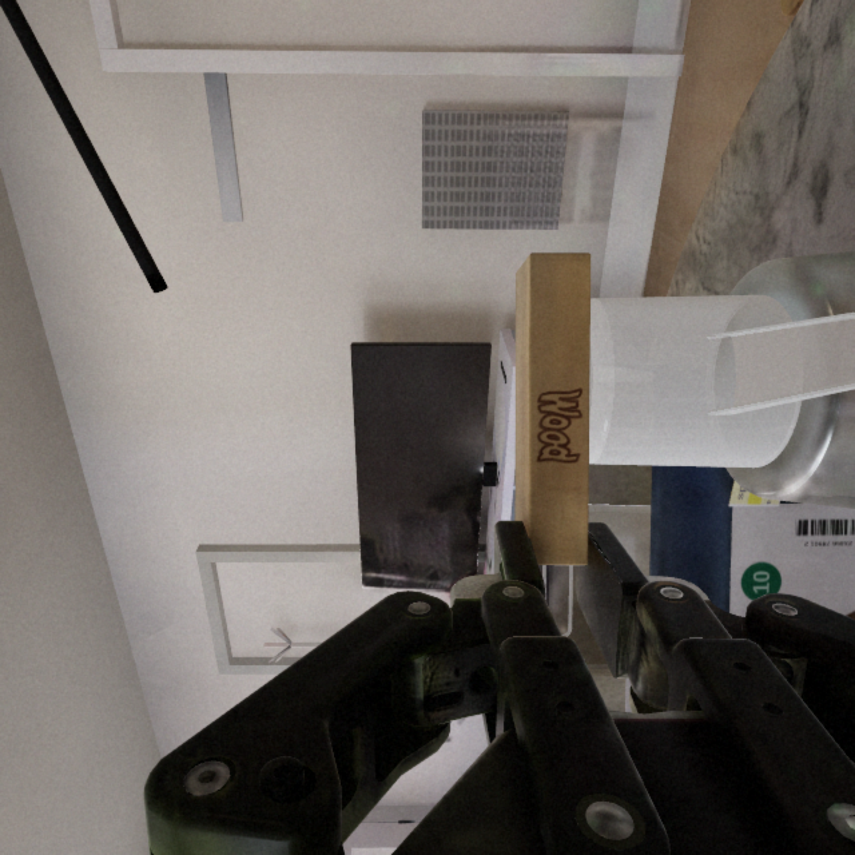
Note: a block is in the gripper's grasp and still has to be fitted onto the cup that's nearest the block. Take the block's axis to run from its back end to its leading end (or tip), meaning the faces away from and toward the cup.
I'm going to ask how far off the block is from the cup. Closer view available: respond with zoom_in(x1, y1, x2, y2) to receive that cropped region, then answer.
zoom_in(355, 150, 855, 650)
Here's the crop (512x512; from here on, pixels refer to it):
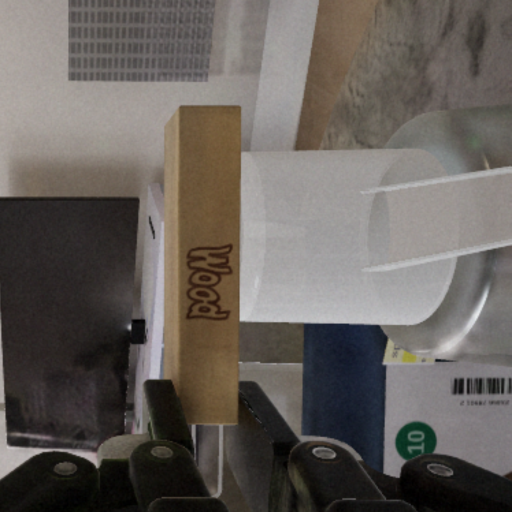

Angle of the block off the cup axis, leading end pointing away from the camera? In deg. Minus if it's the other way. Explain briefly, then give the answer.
If it were straight, the block would be seen about 76° from end-on
It's seen about 77° from end-on
Its back end leans 77 - 76 = 1° further from the camera, so its leading end points nearer to the camera
So: -1

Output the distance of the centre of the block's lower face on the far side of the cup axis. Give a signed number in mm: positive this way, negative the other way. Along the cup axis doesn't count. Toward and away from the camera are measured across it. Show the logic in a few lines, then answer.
Leading end at (227,265), cup at (224,237)
Gap along the axis ≈ 1.4 mm
Pushed straight on, it lands at (233,265)
Its miss has a component of 9.3 px nearer to the camera
Scale that way ≈ 0.98 px/mm
Offset = 9.3 / 0.98 = 9.5 mm
So: -9.5

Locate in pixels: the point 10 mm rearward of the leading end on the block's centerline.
(187,266)

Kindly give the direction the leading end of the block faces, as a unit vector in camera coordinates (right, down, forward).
[1.00, -0.01, 0.00]

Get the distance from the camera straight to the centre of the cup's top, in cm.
17.7 cm

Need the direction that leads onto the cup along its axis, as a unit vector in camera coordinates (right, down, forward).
[1.00, 0.00, 0.01]
